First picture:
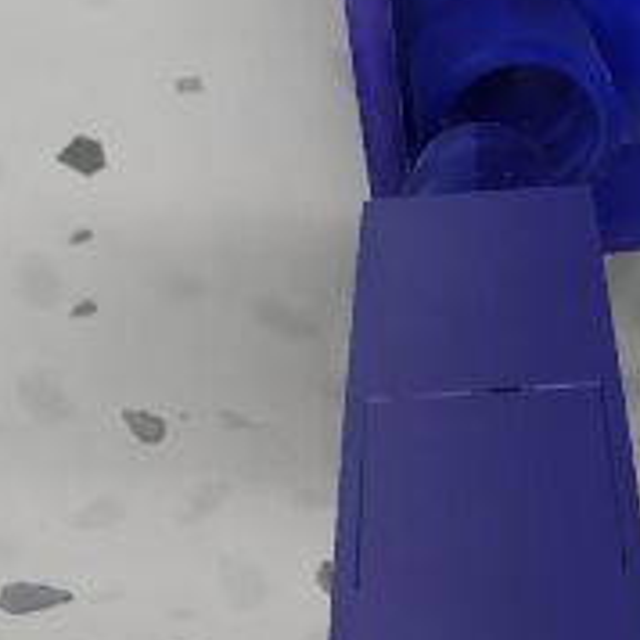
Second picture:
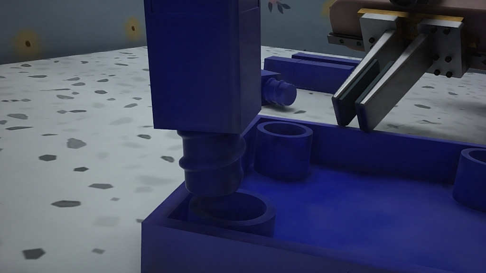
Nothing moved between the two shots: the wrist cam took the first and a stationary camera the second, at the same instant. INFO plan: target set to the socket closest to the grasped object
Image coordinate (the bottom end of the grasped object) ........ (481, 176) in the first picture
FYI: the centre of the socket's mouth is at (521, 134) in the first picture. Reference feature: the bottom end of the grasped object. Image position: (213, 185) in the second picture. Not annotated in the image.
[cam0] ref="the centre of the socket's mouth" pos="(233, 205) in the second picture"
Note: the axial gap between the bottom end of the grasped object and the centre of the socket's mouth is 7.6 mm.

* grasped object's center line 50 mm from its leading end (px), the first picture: (490, 407)
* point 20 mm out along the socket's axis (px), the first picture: (538, 201)
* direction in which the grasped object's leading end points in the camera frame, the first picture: [-0.07, -0.68, 0.73]
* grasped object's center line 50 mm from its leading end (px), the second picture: (207, 48)
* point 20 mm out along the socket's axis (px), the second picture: (236, 154)
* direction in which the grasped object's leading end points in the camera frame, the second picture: [0.02, 0.95, 0.31]
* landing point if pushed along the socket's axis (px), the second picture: (212, 204)
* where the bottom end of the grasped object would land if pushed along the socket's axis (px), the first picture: (476, 152)

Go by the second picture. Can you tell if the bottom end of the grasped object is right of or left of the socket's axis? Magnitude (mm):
left, 7.6 mm

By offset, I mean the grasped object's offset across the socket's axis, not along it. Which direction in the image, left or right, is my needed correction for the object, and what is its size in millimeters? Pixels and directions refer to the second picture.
Right, 7.6 mm

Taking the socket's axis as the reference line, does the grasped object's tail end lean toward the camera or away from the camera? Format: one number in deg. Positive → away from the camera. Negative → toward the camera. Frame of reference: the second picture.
-1

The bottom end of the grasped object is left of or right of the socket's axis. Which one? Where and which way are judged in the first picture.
left

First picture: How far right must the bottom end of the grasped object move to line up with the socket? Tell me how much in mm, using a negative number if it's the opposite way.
7.5
